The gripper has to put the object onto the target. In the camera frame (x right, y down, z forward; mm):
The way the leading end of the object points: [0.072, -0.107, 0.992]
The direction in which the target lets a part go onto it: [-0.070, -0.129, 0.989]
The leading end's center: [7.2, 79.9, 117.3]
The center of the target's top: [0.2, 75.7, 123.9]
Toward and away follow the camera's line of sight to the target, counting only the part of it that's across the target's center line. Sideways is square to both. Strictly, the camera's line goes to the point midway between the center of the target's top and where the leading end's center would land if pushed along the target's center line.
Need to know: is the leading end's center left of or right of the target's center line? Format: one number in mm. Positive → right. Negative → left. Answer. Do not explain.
6

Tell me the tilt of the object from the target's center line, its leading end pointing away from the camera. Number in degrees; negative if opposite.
2

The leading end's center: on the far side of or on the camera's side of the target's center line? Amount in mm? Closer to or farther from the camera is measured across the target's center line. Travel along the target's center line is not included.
far side, 4 mm

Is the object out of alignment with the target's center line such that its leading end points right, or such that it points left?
right
